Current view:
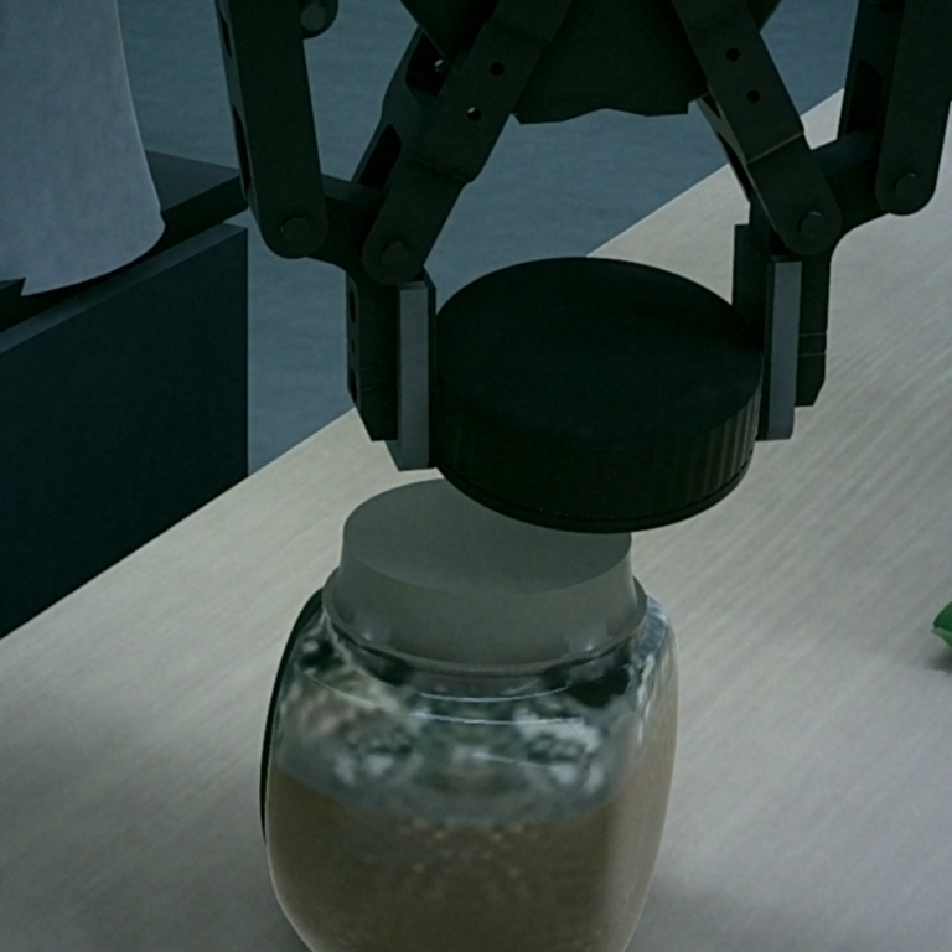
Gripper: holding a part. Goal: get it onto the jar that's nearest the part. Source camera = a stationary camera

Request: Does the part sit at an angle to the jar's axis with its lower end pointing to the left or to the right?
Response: Left
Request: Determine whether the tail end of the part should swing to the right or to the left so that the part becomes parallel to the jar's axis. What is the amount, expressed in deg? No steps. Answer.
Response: 2 deg left
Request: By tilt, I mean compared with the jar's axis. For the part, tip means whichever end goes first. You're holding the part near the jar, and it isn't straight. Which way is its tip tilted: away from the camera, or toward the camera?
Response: away
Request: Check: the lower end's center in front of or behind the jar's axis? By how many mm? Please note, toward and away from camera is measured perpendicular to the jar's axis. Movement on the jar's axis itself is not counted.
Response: 7.7 mm behind
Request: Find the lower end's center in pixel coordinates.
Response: (587, 432)
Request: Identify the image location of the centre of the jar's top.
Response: (487, 533)
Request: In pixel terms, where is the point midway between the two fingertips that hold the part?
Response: (585, 431)
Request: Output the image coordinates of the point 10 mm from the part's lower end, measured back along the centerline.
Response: (591, 389)
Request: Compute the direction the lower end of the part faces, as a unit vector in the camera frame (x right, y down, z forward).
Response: [-0.05, 0.80, 0.60]
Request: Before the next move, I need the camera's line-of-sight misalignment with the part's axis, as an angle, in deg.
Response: 54
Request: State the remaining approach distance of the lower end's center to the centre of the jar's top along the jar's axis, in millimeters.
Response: 18.3 mm
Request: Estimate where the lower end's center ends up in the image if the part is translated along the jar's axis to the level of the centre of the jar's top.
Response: (583, 520)
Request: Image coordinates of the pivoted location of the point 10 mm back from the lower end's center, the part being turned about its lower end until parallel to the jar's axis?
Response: (589, 383)
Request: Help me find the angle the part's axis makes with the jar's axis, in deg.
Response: 14
